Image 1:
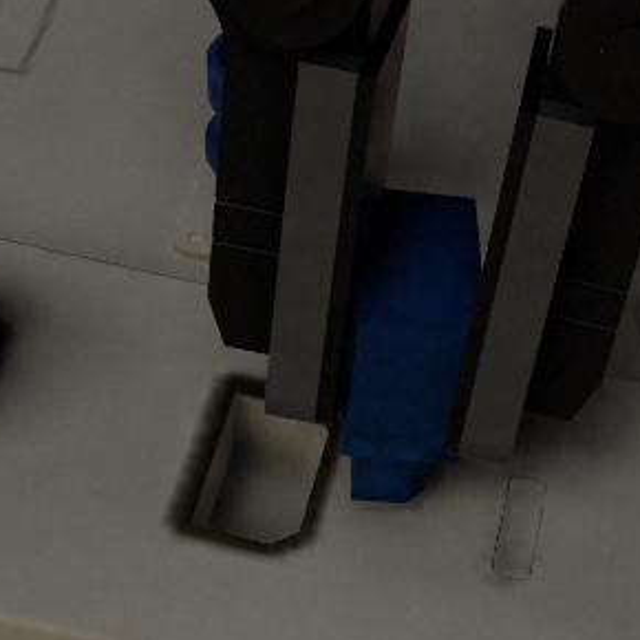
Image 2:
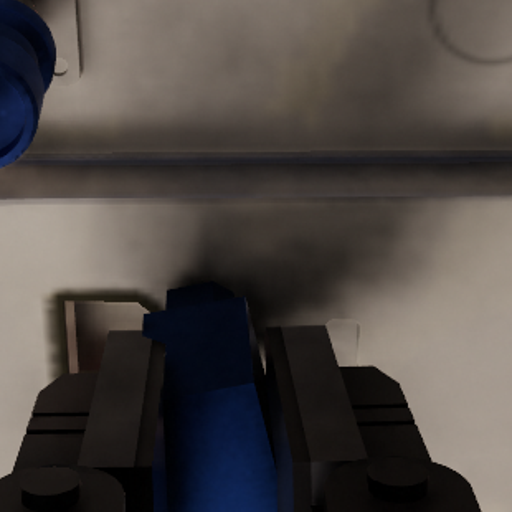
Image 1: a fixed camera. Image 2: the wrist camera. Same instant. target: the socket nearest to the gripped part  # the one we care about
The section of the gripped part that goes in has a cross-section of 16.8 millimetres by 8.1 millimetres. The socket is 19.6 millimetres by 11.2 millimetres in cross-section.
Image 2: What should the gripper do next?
Swing the gripped part's back end 5.4° further from the camera, pivoting on its leading end. Turn it 12.3° clockwise, as seen from its back end. Shift the gripped part 12.2 mm to the left and 5.5 mm further from the camera. Then slide it straight in.
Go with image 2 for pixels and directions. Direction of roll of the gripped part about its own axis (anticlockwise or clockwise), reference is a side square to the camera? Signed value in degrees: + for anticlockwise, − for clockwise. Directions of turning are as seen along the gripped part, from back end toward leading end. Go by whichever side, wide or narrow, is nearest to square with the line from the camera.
10.2
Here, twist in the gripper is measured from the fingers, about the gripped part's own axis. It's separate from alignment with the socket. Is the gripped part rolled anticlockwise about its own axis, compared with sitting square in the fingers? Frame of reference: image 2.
Yes
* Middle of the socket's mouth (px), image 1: (263, 463)
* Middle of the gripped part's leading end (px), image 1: (387, 446)
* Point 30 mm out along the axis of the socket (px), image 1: (274, 261)
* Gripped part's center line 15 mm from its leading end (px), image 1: (405, 343)
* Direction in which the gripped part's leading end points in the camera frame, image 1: [-0.17, 0.65, 0.74]
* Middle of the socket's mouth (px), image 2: (113, 367)
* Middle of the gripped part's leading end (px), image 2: (212, 342)
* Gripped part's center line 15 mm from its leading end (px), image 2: (215, 415)
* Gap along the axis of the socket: 1.5 mm
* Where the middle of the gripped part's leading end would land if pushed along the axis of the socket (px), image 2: (212, 334)
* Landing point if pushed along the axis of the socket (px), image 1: (385, 454)
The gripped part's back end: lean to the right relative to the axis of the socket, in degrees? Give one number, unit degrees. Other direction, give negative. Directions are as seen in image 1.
1.3
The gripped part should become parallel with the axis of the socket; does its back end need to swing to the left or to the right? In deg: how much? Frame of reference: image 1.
1.3° left
